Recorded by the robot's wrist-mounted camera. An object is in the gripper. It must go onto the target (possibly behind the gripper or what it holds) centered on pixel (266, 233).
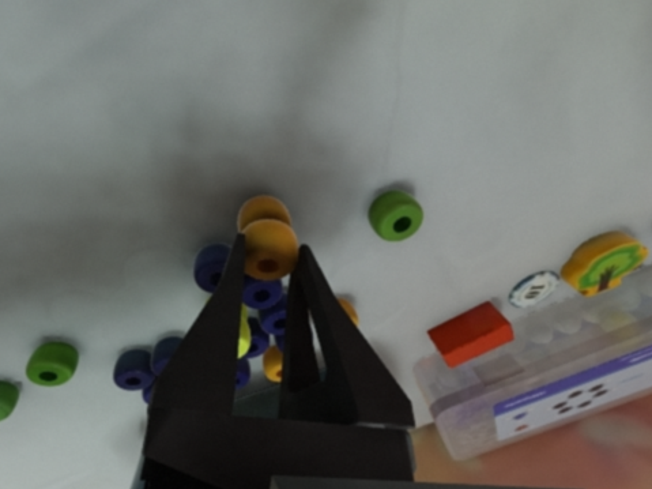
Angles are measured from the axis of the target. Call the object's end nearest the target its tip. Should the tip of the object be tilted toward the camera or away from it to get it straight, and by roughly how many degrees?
Away from the camera, 11°
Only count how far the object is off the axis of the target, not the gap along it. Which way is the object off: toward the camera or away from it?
Toward the camera, 4.4 mm.
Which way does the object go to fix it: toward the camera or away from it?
Away from the camera, 4.4 mm.
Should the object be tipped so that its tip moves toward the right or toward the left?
Its tip should move toward the left.
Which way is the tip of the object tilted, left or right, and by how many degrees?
Right, 12 degrees
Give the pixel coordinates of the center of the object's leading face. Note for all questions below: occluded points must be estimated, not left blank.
(268, 235)
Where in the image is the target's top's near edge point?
(261, 213)
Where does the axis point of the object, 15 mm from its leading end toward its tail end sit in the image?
(267, 260)
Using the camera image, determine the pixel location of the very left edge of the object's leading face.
(242, 238)
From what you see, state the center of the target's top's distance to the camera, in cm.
16.8 cm
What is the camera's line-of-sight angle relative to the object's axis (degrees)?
49 deg
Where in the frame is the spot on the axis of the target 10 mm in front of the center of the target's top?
(269, 244)
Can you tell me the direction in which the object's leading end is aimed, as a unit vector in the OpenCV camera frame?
[0.01, -0.75, 0.66]
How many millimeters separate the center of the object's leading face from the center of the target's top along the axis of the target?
8.3 mm
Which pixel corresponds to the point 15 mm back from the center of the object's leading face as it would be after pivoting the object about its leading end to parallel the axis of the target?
(273, 254)
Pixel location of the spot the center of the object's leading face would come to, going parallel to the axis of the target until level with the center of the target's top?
(265, 226)
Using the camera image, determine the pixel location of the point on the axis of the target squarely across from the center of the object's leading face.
(269, 242)
